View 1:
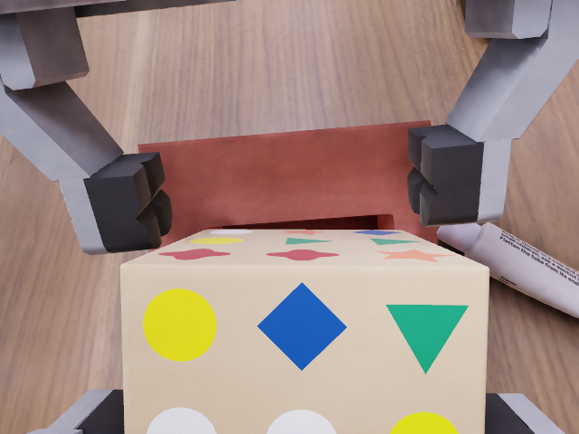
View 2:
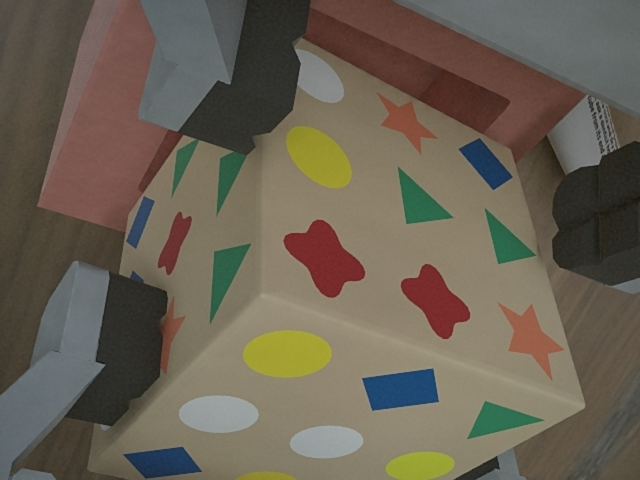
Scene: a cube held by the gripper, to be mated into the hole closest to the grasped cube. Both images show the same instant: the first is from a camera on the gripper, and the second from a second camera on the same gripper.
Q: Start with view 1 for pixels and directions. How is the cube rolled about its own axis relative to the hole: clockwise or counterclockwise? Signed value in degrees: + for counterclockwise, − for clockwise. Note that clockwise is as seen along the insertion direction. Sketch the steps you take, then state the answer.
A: Across its leading end, its midline runs from [205, 325] to [402, 327]
Matched to the hole, that would run from [206, 332] to [402, 320]
So it's rolled about 4° clockwise
So: -4
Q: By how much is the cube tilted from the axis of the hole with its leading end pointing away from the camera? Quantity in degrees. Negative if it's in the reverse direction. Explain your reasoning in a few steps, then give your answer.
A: If it were straight, the cube would be seen about 19° from end-on
It's seen about 18° from end-on
Its rear end leans 19 - 18 = 1° toward the camera, so its leading end points away from the camera
So: +1
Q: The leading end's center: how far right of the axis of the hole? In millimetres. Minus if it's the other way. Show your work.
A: Leading end at [303, 326], hole at [304, 314]
Gap along the axis ≈ 9.4 mm
Pushed straight in, it lands at [303, 316]
Its miss has a component of 1.3 px left
Scale that way ≈ 3.25 px/mm
Offset = 1.3 / 3.25 = 0.4 mm
So: -0.4
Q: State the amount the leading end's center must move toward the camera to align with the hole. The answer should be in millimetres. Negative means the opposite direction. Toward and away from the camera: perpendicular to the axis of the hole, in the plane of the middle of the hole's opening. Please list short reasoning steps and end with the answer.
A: View 1: leading end at [303, 326], hole at [304, 314]
View 2: leading end at [313, 181], hole at [315, 147]
Let g be the gap along the axis, d the offset away from view 1's camera, and s the offset to the right in view 1
s ≈ -0.4 mm
In view 1 it looks 3.5 mm out along the axis: 0.29 g + 0.96 d + 0.01 s = 3.5
In view 2 it looks 6.7 mm out along the axis: 0.69 g + 0.59 d + 0.42 s = 6.7
Solving: g = 9.2 mm, d = 0.9 mm
So: +0.9
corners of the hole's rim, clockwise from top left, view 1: [202, 227], [393, 213], [405, 399], [219, 410]
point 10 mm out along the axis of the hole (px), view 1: [304, 324]
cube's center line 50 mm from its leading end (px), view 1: [301, 422]
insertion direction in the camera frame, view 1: [0.03, -0.07, 1.00]
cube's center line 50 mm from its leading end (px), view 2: [324, 404]
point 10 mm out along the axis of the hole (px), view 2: [317, 182]
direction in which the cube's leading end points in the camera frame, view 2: [-0.04, -0.76, 0.64]
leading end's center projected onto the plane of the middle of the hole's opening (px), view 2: [312, 149]
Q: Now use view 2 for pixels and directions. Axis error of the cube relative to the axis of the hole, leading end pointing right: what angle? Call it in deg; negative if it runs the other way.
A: 0
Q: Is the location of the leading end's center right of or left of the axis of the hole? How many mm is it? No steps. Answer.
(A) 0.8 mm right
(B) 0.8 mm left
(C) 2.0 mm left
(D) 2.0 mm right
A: B
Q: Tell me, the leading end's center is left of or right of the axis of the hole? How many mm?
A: left, 0.8 mm
